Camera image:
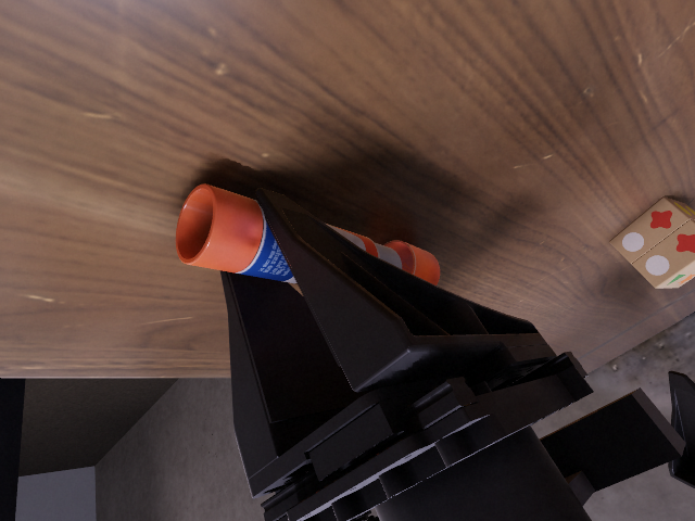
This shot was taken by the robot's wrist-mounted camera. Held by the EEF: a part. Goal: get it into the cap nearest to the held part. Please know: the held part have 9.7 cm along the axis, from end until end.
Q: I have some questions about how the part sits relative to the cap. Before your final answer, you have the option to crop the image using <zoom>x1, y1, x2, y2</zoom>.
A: <zoom>250, 110, 520, 380</zoom>
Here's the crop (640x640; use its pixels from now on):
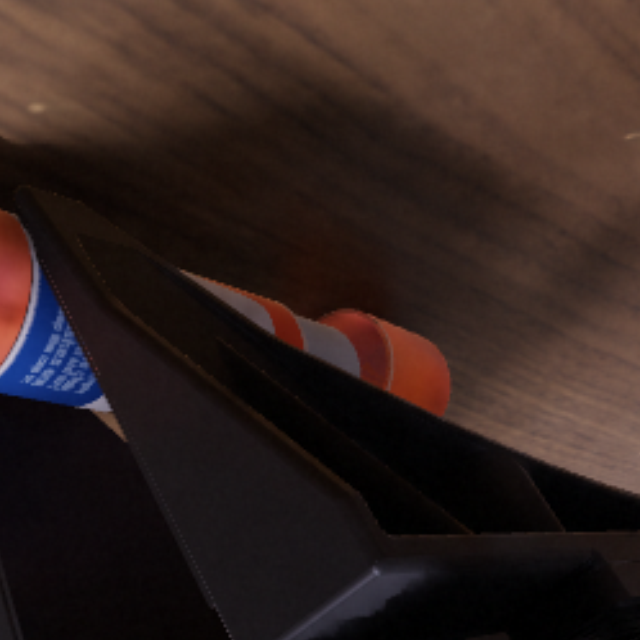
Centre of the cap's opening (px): (337, 370)
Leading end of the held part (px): (313, 382)
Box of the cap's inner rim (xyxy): [291, 313, 386, 428]
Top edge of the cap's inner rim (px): (354, 313)
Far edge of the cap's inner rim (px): (294, 357)
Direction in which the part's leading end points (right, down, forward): [0.68, 0.18, 0.71]
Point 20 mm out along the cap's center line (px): (277, 351)
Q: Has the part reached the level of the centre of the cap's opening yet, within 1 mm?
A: No
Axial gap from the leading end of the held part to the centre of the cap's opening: 9.9 mm
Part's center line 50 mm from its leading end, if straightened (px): (131, 329)
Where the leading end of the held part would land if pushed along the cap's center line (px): (341, 391)
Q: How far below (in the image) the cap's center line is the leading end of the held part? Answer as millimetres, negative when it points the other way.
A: 3.9
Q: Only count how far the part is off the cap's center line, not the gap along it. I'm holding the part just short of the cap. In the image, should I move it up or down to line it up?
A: up
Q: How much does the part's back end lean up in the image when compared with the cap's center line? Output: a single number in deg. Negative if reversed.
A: -1
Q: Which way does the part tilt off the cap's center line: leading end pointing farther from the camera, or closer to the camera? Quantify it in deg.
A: 0°
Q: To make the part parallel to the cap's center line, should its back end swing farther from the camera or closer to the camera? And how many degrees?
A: 0°
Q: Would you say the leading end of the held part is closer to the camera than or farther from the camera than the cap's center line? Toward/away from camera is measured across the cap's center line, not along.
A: Closer
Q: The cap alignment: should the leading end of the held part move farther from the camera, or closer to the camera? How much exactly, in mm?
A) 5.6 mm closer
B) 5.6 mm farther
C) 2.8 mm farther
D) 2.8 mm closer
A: C
